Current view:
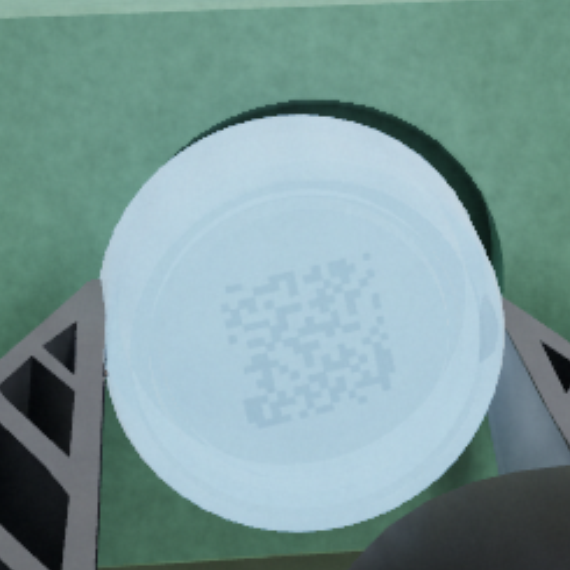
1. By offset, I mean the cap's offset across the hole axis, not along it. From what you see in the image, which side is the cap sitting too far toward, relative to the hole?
The left
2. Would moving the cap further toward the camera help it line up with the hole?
No
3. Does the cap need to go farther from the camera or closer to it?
Farther from the camera, by 0.6 mm.
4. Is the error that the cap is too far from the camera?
No
